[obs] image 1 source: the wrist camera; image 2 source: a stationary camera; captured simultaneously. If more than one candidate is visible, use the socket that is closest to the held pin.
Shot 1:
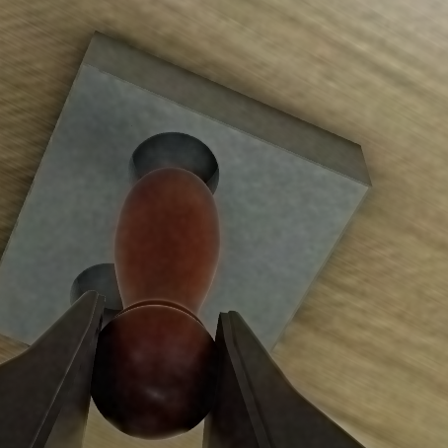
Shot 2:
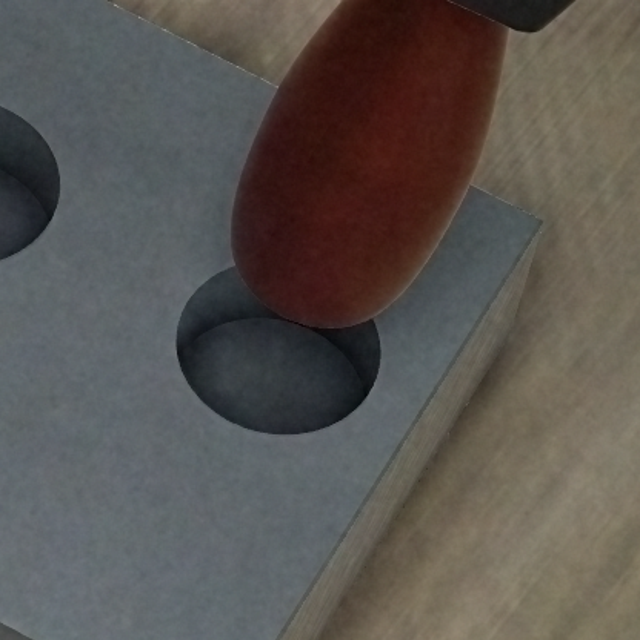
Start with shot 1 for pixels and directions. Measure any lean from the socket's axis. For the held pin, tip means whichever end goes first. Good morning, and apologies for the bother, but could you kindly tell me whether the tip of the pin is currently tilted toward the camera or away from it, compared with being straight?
Away
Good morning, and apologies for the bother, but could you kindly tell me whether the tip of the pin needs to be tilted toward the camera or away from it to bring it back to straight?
Toward
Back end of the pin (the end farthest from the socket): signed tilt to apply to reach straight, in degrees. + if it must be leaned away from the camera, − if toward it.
7°
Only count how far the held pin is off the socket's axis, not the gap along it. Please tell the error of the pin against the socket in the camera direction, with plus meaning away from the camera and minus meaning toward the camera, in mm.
-1.6 mm
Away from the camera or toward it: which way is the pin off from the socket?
toward
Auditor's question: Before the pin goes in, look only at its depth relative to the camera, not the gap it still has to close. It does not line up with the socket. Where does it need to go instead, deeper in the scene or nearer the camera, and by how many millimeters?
Deeper in the scene, 1.6 mm
